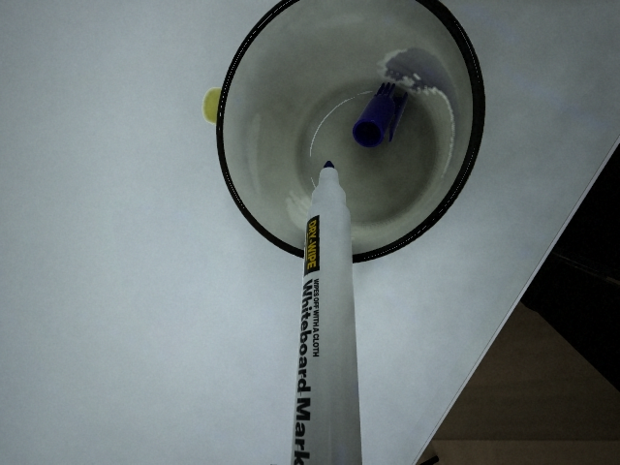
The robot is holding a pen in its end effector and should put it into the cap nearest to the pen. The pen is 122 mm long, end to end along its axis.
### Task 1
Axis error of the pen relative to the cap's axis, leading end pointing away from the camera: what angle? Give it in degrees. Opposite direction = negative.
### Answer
8
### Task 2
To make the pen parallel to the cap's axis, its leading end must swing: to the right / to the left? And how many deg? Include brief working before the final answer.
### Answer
Leading end at (328, 161)
50 mm back along its center line: (327, 269)
If it were straight, that would be at (270, 259)
The difference has a component of 54.8 px to the right
At about 3.23 px/mm, that's 54.8 / 3.23 = 17.0 mm
Its tail end leans asin(17.0 / 50) = 20° that way, so its leading end points to the left
=> 20° right
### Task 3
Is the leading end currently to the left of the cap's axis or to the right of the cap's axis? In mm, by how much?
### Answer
9.0 mm left
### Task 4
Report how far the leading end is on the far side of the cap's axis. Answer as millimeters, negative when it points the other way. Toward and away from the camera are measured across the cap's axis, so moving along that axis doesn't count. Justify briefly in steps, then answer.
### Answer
Leading end at (328, 161), cap at (367, 134)
Gap along the axis ≈ 34.6 mm
Pushed straight in, it lands at (355, 117)
Its miss has a component of 8.8 px nearer to the camera
Scale that way ≈ 1.84 px/mm
Offset = 8.8 / 1.84 = 4.8 mm
=> -4.8
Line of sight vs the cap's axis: 36°
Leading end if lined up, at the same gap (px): (343, 179)
